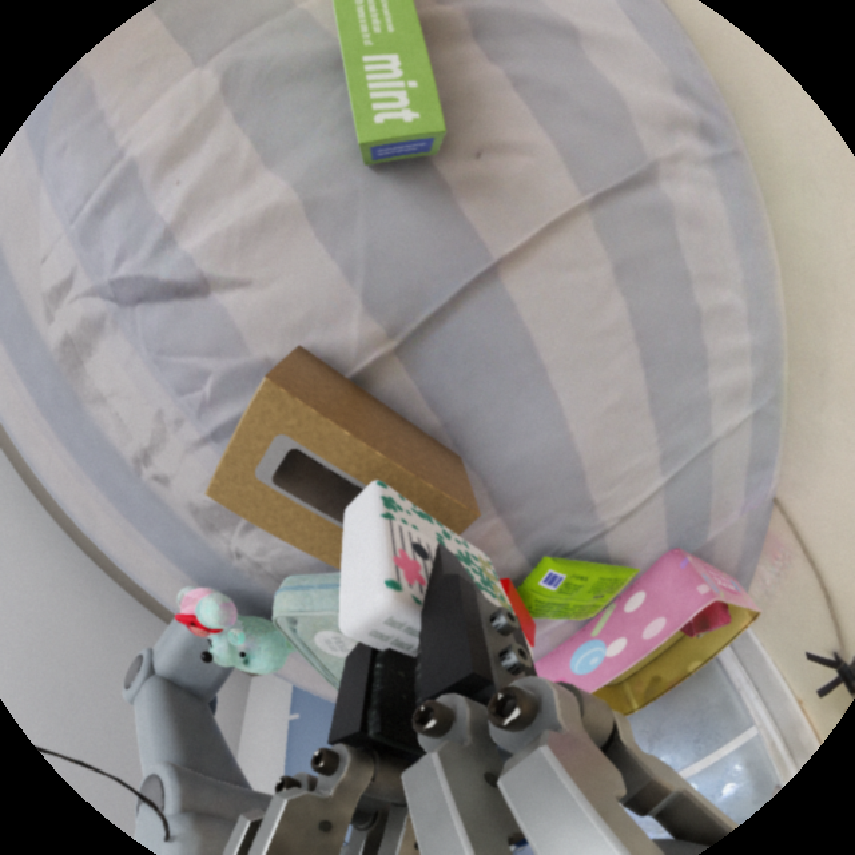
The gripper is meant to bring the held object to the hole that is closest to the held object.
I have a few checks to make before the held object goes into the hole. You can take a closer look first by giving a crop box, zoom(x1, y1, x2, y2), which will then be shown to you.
zoom(170, 310, 630, 770)
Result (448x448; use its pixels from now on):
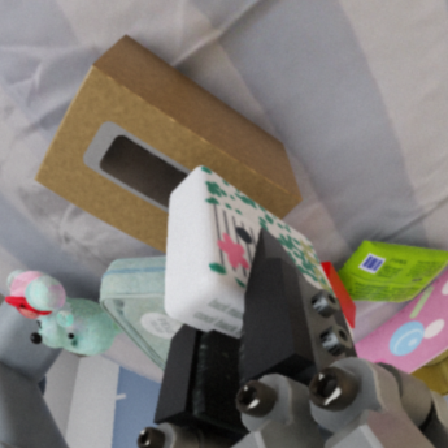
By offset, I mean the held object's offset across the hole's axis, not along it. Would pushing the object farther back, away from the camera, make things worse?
No
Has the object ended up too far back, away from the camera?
No
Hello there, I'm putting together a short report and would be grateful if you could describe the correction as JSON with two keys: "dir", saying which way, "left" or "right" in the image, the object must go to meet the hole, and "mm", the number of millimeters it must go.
{"dir": "left", "mm": 29.6}
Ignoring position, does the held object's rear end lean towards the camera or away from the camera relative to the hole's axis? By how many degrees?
Towards, 5°
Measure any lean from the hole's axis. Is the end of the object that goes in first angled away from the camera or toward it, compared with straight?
away
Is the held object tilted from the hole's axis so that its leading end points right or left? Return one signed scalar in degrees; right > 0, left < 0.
-3
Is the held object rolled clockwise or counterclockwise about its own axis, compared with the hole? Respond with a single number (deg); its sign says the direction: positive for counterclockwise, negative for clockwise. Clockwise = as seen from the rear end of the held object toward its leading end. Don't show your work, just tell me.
-6
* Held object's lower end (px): (244, 219)
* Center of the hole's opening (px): (169, 187)
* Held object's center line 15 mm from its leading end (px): (251, 247)
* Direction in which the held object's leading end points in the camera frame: [-0.16, -0.35, 0.92]
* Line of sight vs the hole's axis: 39°
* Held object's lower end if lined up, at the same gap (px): (163, 223)
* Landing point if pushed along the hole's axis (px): (240, 184)
